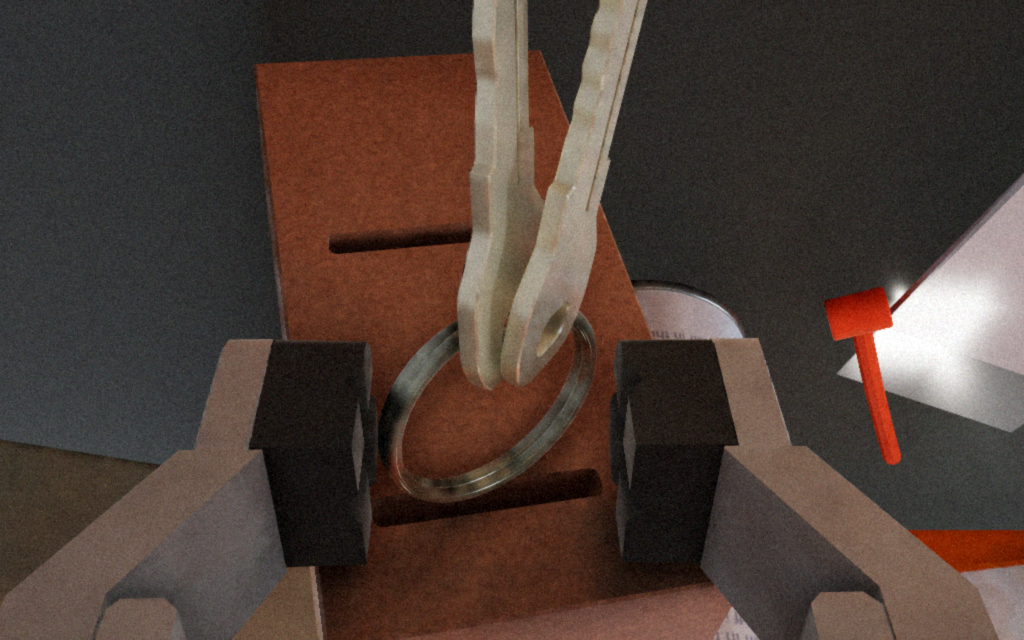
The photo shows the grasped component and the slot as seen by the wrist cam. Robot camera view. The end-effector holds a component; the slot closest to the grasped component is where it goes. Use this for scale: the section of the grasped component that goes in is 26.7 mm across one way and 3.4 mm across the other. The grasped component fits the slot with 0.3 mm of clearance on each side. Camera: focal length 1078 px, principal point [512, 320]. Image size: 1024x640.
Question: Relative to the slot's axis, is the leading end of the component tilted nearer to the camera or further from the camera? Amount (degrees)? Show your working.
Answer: If it were straight, the component would be seen about 32° from end-on
It's seen about 41° from end-on
Its rear end leans 41 - 32 = 9° further from the camera, so its leading end points nearer to the camera
Answer: nearer, 9 degrees
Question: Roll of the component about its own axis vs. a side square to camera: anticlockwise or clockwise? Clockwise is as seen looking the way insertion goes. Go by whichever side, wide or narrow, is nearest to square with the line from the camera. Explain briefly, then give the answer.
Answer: Across its leading end, its midline runs from [441, 505] to [530, 462]
Square to the camera, that would run from [433, 480] to [539, 486]
So it's rolled about 36° anticlockwise
Answer: anticlockwise
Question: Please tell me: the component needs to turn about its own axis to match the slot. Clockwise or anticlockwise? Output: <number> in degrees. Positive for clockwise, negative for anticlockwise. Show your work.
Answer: Across its leading end, its midline runs from [441, 505] to [530, 462]
Matched to the slot, that would run from [434, 491] to [537, 475]
So it's rolled about 21° anticlockwise
Answer: 21
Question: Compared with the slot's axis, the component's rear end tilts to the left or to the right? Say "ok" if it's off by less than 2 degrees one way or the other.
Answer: left
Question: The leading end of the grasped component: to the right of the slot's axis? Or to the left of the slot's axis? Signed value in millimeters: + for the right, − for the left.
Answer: -0.5
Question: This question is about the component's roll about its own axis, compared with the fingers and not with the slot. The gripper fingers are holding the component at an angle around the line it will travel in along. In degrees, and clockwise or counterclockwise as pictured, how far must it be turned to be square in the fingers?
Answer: 33 degrees, clockwise
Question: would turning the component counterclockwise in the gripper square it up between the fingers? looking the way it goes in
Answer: no
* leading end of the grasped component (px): [486, 483]
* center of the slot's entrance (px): [489, 496]
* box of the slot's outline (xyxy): [369, 466, 605, 528]
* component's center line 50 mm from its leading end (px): [509, 90]
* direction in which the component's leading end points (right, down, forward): [-0.05, 0.77, 0.64]
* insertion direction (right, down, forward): [-0.11, 0.64, 0.76]
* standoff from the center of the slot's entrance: 2.7 mm
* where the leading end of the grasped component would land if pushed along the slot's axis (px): [484, 495]
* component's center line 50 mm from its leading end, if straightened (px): [541, 152]
